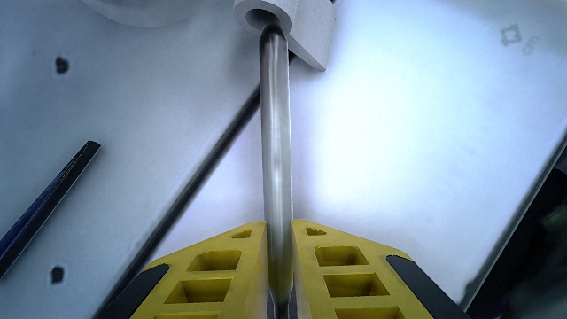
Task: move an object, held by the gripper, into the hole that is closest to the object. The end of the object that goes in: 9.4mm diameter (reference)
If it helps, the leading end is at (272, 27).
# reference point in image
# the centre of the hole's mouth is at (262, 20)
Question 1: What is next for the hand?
Tilt the object's rear end 14° to the left and 7° toward the viewer, pivoting on its leading end. Shift the object 3.4 mm to the left. Then push it straight in.
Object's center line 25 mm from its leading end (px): (275, 104)
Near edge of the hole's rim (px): (264, 9)
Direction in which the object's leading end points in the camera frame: [-0.03, -1.00, -0.02]
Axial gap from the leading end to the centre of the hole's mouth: 1.5 mm
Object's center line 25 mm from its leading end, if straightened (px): (257, 100)
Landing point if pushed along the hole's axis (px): (273, 22)
